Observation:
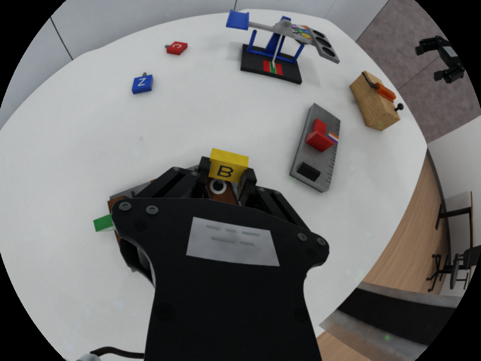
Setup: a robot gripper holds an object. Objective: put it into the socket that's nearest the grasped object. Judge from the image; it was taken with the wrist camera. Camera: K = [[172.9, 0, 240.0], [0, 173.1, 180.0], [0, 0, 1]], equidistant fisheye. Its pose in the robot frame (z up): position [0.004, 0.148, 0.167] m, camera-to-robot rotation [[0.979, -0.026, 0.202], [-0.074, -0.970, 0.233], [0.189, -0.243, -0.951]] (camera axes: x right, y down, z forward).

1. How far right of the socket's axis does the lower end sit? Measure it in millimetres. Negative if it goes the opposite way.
1
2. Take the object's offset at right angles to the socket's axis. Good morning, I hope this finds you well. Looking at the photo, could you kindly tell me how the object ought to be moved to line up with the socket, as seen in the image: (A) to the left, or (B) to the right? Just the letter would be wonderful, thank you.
A
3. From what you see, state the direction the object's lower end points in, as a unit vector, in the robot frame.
[-0.13, -0.24, -0.96]
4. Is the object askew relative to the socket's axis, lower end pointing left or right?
Left
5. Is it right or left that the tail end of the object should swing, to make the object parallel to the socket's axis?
Left
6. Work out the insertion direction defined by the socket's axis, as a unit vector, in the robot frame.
[0.00, 0.00, -1.00]
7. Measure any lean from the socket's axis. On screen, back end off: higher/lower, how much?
Higher, 14°
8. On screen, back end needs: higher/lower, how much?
Lower, 14°
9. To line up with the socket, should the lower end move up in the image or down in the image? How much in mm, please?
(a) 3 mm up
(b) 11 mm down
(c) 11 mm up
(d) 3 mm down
d
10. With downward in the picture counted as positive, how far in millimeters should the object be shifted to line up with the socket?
+3 mm
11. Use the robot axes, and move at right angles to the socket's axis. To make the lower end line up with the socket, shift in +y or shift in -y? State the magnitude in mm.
-y, 3 mm
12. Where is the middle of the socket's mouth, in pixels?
[218, 185]
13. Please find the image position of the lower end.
[220, 181]
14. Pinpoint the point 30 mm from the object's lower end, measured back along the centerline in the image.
[228, 161]
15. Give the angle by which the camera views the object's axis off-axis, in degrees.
30°
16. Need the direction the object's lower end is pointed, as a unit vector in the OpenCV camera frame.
[-0.29, 0.47, 0.83]
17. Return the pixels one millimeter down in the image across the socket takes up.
1.2
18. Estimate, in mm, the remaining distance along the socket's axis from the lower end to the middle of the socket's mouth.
Hard to tell when looking along the axis: probably 0 to 13 mm. A side view would help.
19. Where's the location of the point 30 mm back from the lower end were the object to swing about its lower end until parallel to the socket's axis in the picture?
[223, 170]
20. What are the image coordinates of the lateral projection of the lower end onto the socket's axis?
[218, 185]
